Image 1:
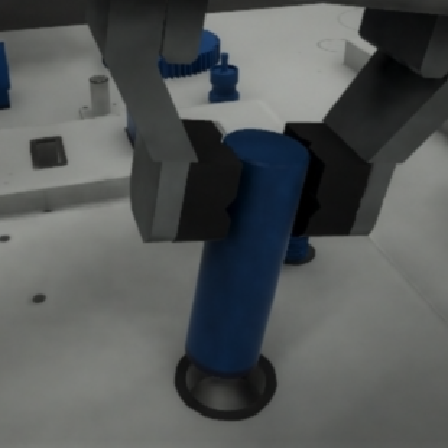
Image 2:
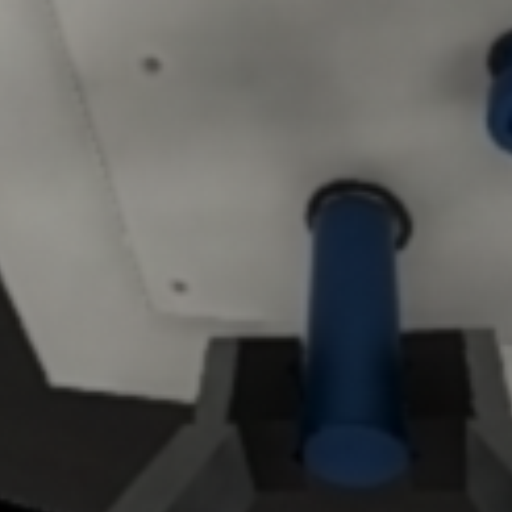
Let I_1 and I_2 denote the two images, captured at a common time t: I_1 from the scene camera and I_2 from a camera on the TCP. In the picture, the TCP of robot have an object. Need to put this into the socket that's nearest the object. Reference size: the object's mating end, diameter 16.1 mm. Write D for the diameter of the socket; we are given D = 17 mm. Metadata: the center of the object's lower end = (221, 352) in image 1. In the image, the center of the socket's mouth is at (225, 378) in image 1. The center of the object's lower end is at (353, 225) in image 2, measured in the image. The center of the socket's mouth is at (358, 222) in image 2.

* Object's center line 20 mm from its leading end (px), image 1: (237, 277)
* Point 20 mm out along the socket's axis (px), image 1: (227, 306)
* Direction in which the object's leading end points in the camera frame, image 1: [-0.14, 0.89, 0.43]
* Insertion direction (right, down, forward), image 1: [0.01, 0.88, 0.47]
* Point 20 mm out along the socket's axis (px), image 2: (342, 294)
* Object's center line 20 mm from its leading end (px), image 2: (353, 300)
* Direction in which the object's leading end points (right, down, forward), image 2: [0.08, -0.55, 0.83]
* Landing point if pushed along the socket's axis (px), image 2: (356, 210)
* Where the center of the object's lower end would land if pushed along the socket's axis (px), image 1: (220, 367)

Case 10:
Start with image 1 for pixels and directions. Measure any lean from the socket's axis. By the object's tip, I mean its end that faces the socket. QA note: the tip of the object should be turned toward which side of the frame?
Right

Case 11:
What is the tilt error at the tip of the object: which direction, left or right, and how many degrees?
Left, 9°

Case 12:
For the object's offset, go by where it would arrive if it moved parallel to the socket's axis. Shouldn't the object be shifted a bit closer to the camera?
Yes

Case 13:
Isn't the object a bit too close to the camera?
No

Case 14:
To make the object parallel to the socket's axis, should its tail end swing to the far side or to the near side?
Near side

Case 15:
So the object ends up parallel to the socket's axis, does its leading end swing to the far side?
Yes

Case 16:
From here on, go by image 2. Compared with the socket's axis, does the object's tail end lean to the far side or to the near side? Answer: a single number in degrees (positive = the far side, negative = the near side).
-2

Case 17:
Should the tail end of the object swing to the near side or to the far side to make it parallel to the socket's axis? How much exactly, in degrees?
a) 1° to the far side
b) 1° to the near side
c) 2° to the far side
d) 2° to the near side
c
